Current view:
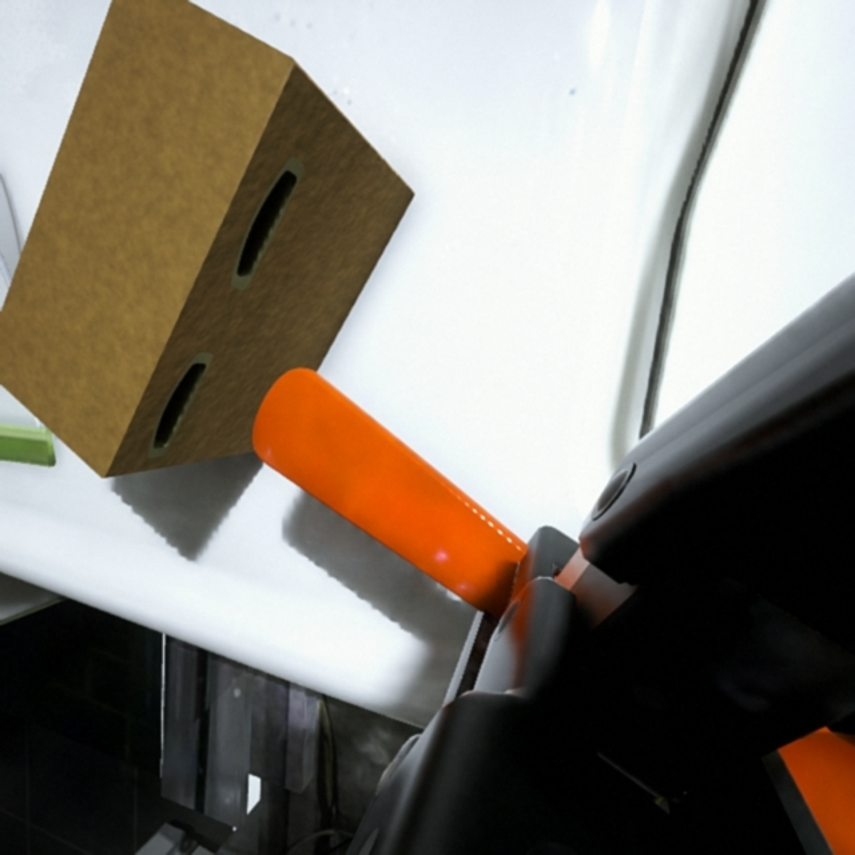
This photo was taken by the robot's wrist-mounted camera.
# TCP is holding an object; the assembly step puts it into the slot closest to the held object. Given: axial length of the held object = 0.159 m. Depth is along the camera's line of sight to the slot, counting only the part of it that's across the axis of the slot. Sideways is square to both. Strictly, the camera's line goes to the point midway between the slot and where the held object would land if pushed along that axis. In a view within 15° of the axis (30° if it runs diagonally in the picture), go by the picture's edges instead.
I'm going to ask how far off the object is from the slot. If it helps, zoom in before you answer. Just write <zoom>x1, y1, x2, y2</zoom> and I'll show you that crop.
<zoom>110, 240, 580, 710</zoom>
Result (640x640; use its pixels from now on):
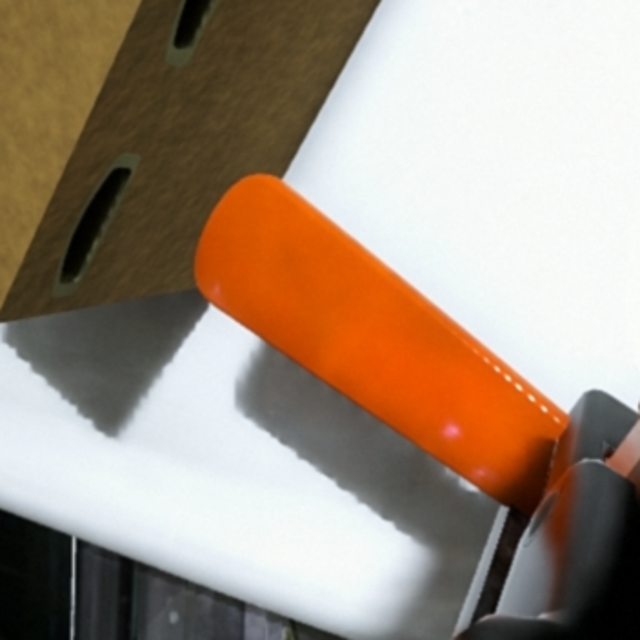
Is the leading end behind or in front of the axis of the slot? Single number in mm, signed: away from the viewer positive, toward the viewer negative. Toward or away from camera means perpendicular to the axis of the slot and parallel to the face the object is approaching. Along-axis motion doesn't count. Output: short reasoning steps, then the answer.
Leading end at (213, 219), slot at (91, 227)
Gap along the axis ≈ 19.5 mm
Pushed straight in, it lands at (127, 152)
Its miss has a component of 26.4 px toward the viewer
Scale that way ≈ 3.92 px/mm
Offset = 26.4 / 3.92 = 6.7 mm
=> -6.7
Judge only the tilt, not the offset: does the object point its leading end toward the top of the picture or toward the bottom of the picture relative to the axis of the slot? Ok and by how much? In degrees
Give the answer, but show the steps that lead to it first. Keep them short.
Leading end at (213, 219)
50 mm back along its center line: (474, 414)
If it were straight, that would be at (469, 420)
The difference has a component of 7.5 px toward the top of the picture
At about 7.24 px/mm, that's 7.5 / 7.24 = 1.0 mm
Its tail end leans asin(1.0 / 50) = 1° that way, so its leading end points toward the bottom of the picture
=> Down, 1°
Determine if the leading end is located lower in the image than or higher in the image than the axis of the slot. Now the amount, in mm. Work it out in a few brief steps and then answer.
Leading end at (213, 219), slot at (91, 227)
Gap along the axis ≈ 19.5 mm
Pushed straight in, it lands at (127, 152)
Its miss has a component of 81.0 px toward the top of the picture
Scale that way ≈ 6.24 px/mm
Offset = 81.0 / 6.24 = 13.0 mm
=> Higher, 13.0 mm
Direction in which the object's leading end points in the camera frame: [-0.80, -0.56, 0.21]
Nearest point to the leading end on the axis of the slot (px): (172, 295)
